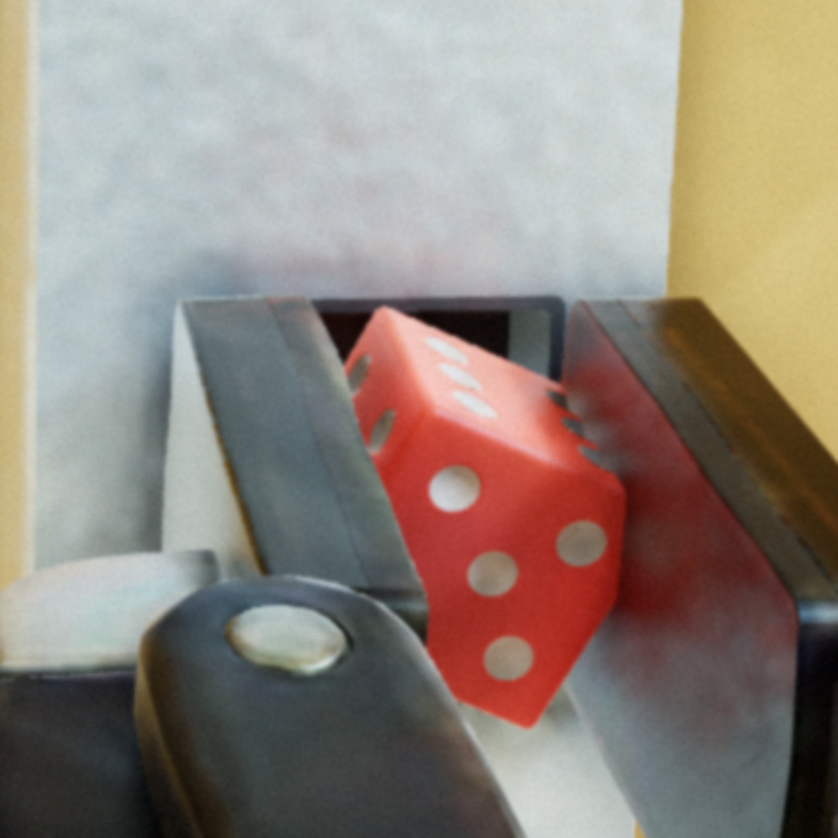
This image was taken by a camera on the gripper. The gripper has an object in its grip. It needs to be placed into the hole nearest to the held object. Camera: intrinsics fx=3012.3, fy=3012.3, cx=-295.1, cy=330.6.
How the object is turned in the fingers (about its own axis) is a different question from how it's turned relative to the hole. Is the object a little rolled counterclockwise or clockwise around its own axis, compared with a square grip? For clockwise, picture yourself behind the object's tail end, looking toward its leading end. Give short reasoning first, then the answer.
Across its leading end, its midline runs from (365, 562) to (492, 351)
Square in the fingers, that would run from (420, 573) to (436, 340)
So it's rolled about 26° clockwise
Answer: clockwise
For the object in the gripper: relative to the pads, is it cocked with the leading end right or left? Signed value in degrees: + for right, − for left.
1
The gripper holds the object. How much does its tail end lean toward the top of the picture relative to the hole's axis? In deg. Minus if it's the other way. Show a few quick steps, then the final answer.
Leading end at (428, 458)
10 mm back along its center line: (465, 538)
If it were straight, that would be at (473, 511)
The difference has a component of 27.9 px toward the bottom of the picture
At about 18.37 px/mm, that's 27.9 / 18.37 = 1.5 mm
Its tail end leans asin(1.5 / 10) = 9° that way, so its leading end points toward the top of the picture
Answer: -9
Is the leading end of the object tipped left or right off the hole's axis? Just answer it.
right
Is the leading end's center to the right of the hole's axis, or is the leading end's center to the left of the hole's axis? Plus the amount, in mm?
right, 0.3 mm
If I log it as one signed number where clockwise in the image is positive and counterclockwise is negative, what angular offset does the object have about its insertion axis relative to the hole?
25°
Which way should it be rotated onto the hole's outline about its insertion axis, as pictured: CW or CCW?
CCW
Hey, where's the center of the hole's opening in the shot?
(409, 443)
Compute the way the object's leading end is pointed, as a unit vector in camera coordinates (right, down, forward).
[0.03, -0.38, 0.93]
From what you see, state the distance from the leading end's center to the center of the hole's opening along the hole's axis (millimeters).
3.1 mm
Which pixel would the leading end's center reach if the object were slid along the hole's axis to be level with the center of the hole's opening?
(415, 444)
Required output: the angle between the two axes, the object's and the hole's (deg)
9°
